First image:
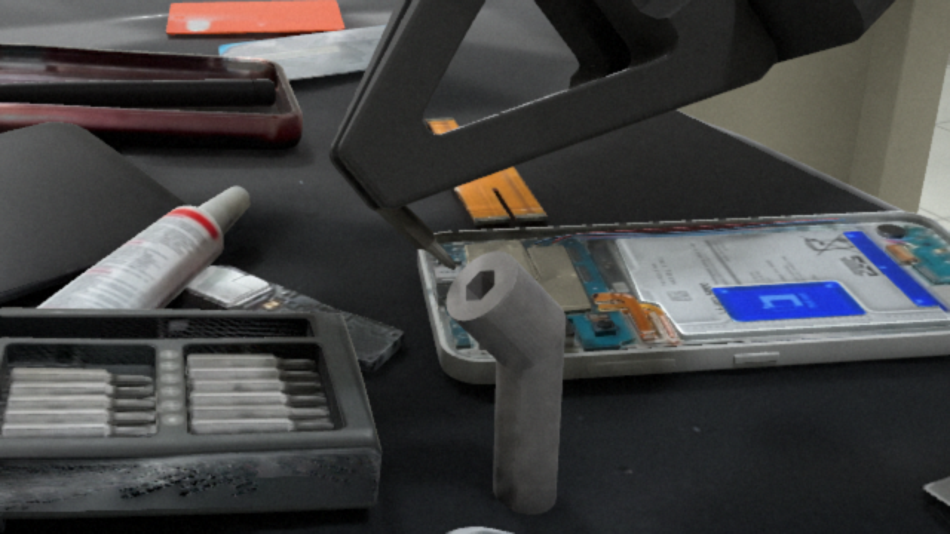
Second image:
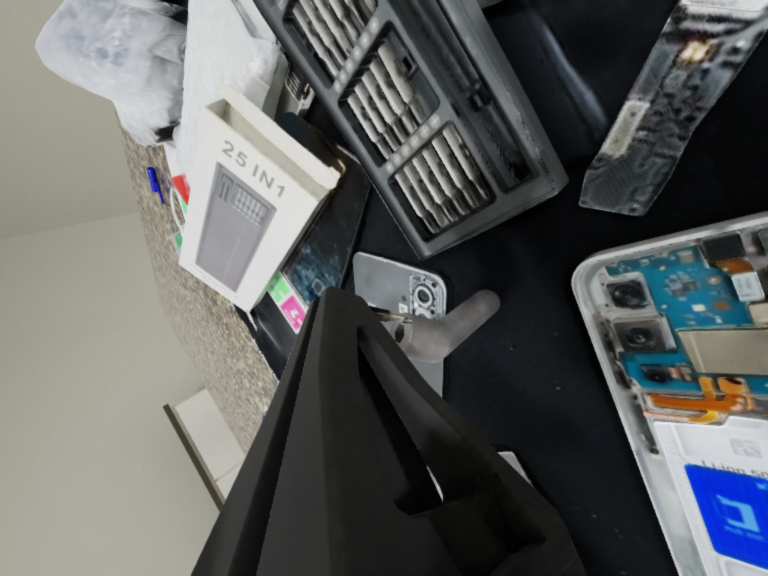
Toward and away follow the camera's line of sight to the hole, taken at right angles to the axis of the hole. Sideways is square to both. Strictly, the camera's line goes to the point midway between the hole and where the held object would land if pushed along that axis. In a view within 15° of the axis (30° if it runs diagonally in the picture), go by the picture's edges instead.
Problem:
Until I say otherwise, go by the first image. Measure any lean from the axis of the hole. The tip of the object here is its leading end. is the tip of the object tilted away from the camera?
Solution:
yes

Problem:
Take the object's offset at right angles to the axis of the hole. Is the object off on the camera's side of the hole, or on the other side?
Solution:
the other side
